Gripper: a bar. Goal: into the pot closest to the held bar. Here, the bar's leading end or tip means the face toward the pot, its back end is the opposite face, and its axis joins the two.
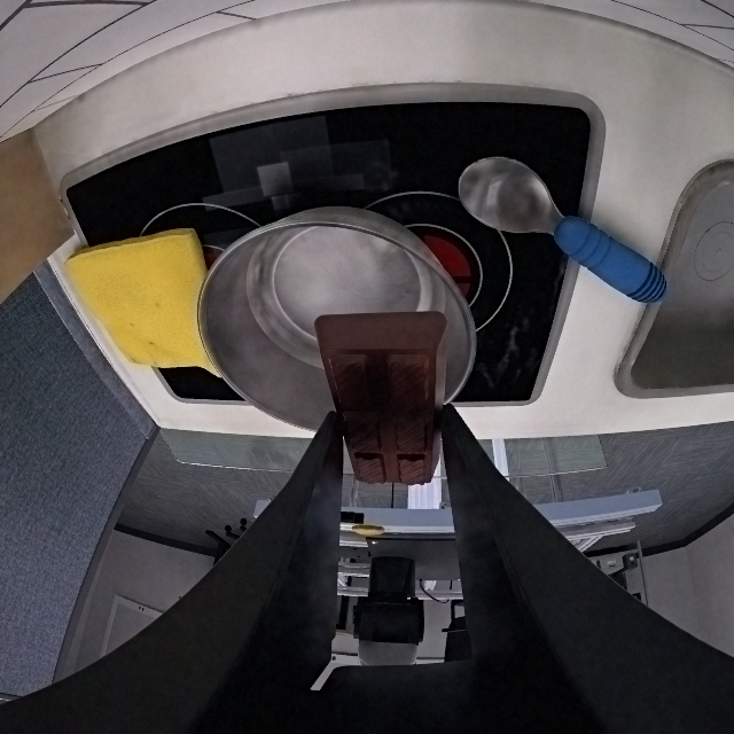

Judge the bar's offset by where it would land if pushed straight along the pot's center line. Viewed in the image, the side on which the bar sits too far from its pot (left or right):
Right

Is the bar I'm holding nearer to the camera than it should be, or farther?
It's nearer than it should be.

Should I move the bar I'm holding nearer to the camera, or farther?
I should move it farther.

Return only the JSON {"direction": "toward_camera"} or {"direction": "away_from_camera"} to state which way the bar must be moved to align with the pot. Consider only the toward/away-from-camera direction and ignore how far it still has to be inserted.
{"direction": "away_from_camera"}
